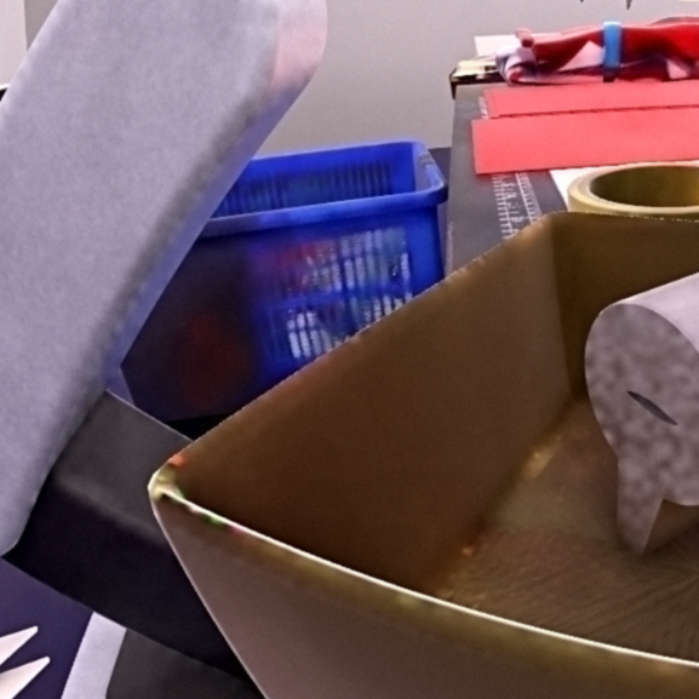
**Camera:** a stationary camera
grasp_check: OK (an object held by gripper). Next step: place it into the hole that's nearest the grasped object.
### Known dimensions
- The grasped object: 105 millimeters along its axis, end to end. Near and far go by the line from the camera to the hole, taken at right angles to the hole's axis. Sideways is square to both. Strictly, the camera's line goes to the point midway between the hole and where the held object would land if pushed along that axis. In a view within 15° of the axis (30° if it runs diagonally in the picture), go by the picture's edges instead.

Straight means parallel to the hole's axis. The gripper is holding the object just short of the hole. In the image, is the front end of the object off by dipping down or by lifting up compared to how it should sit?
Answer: up
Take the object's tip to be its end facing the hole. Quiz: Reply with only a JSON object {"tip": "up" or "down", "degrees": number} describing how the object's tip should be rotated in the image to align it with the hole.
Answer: {"tip": "down", "degrees": 10}
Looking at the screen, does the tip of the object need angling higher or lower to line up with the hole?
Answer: Lower
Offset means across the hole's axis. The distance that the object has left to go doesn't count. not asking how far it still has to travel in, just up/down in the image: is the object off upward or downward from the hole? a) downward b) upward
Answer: b
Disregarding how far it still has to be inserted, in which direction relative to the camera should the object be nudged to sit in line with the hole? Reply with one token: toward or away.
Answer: toward
